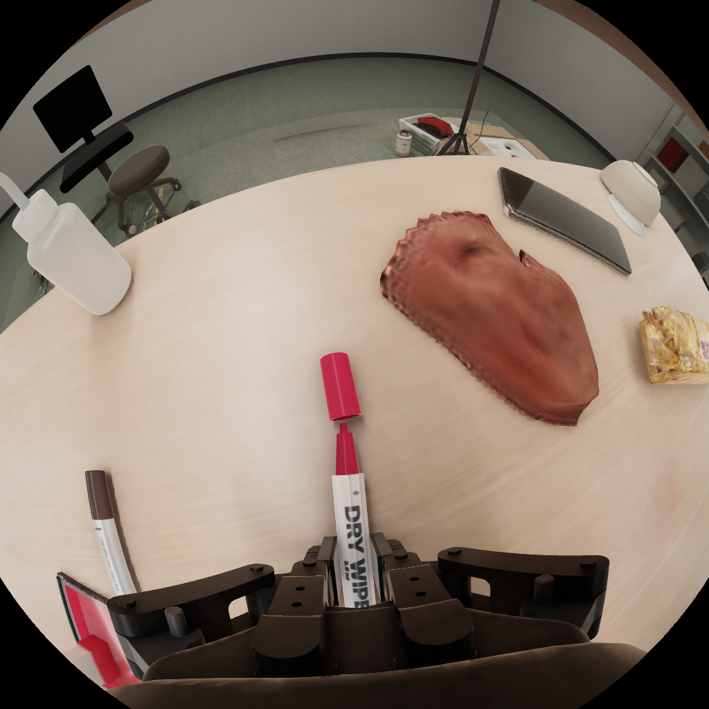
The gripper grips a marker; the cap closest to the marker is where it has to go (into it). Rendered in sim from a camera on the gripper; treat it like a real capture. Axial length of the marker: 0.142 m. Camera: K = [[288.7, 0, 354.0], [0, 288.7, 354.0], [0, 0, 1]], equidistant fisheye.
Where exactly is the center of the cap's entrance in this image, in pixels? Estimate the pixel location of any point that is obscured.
[345, 417]

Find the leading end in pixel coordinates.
[343, 423]

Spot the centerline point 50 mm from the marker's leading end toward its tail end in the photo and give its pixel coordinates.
[352, 522]

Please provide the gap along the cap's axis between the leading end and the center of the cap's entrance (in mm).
2.6 mm

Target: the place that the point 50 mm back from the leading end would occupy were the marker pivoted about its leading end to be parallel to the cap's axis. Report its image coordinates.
[364, 519]

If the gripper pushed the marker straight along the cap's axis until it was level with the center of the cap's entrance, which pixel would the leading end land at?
[342, 418]

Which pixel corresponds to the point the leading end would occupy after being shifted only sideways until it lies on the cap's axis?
[346, 422]

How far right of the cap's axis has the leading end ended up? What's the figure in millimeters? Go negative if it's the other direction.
-1.8

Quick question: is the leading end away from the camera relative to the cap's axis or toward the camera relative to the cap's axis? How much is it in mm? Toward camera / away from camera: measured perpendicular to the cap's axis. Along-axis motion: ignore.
Can't tell exactly from this view: probably between 9.0 mm toward and 9.0 mm away. I'd look again from closer, or from another side.

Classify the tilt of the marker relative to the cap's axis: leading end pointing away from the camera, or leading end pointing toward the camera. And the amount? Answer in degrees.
away, 2°

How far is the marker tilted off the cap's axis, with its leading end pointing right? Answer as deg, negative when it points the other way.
7

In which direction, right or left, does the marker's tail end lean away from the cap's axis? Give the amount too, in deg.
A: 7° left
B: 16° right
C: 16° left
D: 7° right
A

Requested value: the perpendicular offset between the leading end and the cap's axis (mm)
1.9 mm
